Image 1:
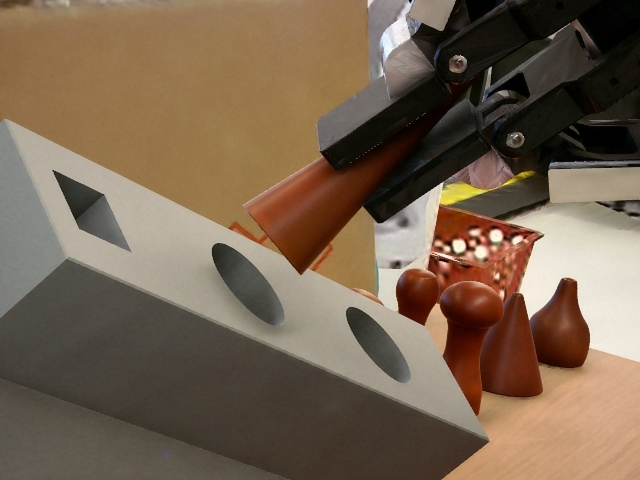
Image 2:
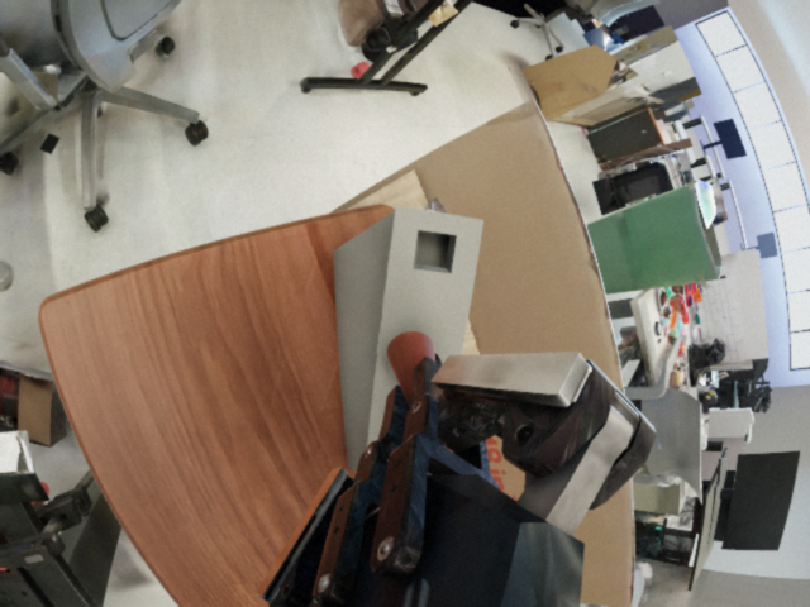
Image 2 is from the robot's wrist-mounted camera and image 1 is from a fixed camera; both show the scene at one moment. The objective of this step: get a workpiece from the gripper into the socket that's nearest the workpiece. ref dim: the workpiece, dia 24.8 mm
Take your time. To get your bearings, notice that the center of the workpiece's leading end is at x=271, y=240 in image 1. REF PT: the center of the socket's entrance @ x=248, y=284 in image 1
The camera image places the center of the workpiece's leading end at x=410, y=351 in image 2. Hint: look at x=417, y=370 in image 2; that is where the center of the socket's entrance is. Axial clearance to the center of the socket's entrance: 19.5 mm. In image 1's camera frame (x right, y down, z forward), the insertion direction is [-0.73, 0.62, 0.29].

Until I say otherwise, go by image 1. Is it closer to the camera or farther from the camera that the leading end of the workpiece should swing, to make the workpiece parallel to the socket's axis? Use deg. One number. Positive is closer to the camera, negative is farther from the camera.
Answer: -18

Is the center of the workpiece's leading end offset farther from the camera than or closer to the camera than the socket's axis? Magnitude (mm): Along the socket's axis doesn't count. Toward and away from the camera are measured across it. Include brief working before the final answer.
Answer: Image 1: leading end at x=271, y=240, socket at x=248, y=284
Image 2: leading end at x=410, y=351, socket at x=417, y=370
Let g be the gap along the axis, d the offset away from image 1's camera, and s the offset downward in image 1
s ≈ -5.0 mm
In image 1 it looks 12.3 mm out along the axis: 0.94 g + 0.33 d = 12.3
In image 2 it looks -10.0 mm out along the axis: 0.38 g + 0.85 d + 0.36 s = -10.0
Solving: g = 19.5 mm, d = -18.4 mm
Answer: Closer, 18.4 mm
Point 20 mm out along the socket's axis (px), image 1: x=299, y=240
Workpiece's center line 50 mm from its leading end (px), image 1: x=412, y=122
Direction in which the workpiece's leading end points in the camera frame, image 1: [-0.77, 0.64, -0.02]
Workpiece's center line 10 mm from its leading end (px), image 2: x=413, y=363
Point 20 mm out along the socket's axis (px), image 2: x=418, y=384
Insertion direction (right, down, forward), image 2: [-0.01, -0.20, 0.98]
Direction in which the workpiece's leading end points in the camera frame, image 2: [-0.15, -0.47, 0.87]
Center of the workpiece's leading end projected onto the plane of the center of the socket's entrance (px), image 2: x=409, y=340
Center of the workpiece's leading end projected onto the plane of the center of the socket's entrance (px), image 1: x=219, y=284

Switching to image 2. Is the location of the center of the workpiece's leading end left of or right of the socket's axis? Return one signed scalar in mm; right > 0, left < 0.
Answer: -2.8
